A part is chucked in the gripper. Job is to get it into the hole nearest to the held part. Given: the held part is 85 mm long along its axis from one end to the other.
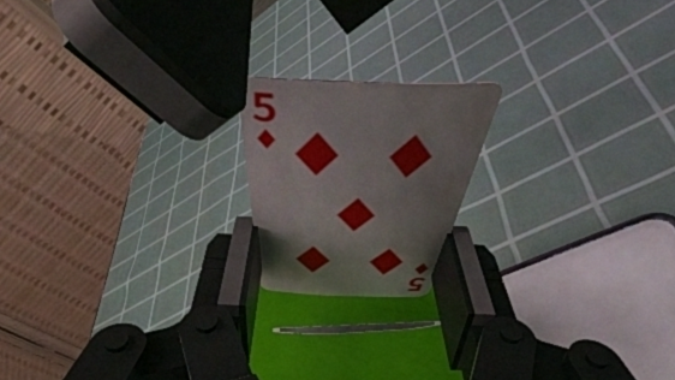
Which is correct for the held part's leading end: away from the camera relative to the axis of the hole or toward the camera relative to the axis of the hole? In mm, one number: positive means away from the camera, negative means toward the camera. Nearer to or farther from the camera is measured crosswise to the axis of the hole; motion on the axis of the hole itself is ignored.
-6.2

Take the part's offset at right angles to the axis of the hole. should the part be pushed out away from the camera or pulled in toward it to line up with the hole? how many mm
pushed out away from the camera, 6.2 mm

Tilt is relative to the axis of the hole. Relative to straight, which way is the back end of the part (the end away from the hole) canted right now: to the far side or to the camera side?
Camera side

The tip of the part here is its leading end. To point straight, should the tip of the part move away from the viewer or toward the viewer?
toward

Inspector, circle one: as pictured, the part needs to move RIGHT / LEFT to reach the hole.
Right

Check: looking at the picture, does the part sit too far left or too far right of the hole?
Too far left

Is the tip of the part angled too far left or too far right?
Too far left

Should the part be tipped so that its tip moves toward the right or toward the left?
Its tip should move toward the right.

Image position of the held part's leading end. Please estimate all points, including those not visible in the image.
(344, 294)

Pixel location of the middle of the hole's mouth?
(357, 328)

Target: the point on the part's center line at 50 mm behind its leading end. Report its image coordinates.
(358, 195)

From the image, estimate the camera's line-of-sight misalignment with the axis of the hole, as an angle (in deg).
41 deg

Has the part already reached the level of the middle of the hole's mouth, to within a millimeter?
No

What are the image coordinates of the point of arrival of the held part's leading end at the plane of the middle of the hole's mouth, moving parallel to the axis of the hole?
(346, 342)

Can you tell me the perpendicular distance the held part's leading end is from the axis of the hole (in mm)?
7.5 mm
